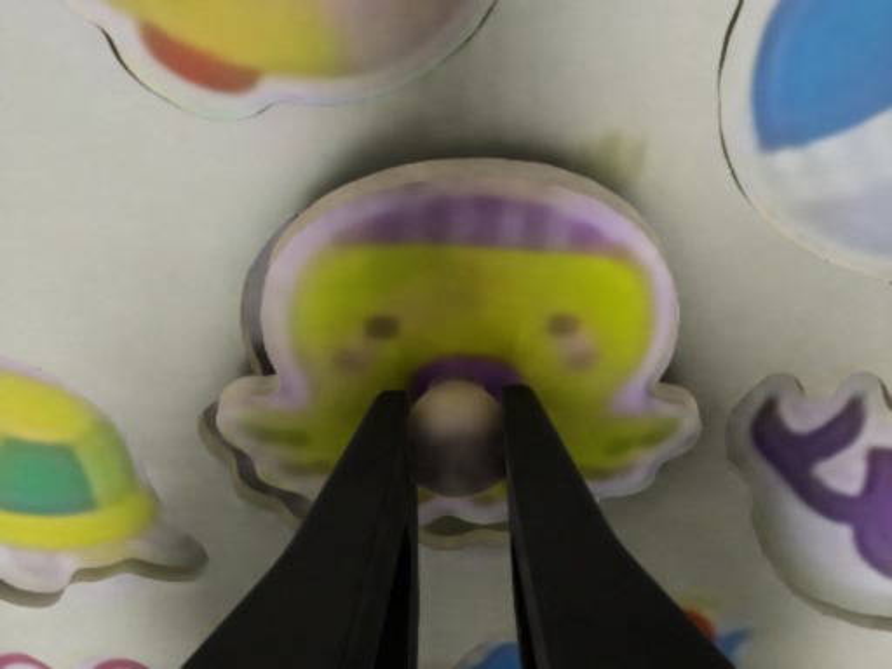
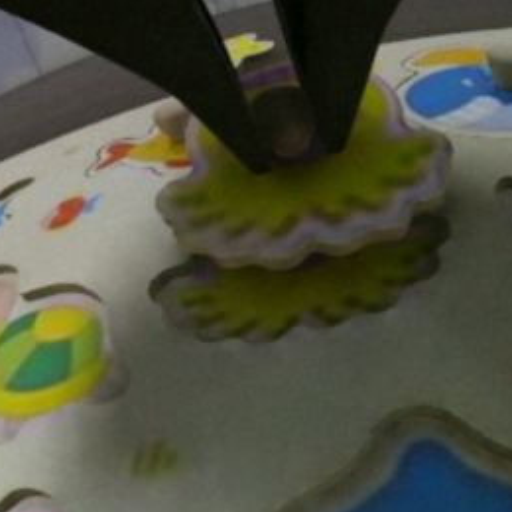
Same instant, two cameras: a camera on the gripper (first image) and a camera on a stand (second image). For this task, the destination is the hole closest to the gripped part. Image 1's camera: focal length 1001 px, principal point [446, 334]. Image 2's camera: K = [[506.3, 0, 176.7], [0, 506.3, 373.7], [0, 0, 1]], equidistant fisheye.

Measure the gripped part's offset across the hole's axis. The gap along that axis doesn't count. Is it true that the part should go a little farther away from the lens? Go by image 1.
Yes
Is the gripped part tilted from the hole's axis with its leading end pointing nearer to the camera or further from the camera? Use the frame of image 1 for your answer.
Nearer
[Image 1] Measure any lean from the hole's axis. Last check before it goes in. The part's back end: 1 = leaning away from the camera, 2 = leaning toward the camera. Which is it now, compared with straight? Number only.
1
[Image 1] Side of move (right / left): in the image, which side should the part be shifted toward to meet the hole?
Left
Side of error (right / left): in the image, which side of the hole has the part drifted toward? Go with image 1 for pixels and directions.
Right
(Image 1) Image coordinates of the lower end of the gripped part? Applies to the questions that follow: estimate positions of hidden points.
[462, 371]
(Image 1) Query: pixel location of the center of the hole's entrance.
[422, 398]
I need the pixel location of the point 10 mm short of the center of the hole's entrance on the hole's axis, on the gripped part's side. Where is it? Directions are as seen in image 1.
[420, 439]
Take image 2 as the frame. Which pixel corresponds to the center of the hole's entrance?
[293, 236]
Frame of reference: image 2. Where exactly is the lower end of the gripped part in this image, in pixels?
[299, 157]
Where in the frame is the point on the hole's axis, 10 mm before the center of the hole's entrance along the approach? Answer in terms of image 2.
[281, 196]
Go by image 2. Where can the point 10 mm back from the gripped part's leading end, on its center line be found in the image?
[289, 120]
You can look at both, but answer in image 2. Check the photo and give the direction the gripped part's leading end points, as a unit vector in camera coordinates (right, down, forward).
[0.36, 0.36, 0.86]
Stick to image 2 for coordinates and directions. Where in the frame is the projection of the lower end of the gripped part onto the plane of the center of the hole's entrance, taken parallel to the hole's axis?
[311, 201]
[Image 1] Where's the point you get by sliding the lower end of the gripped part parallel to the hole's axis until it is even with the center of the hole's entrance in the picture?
[462, 328]
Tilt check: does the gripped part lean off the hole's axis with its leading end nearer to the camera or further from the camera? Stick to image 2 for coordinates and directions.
Further
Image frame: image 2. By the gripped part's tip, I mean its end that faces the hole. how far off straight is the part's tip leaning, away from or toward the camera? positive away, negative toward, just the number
+15°
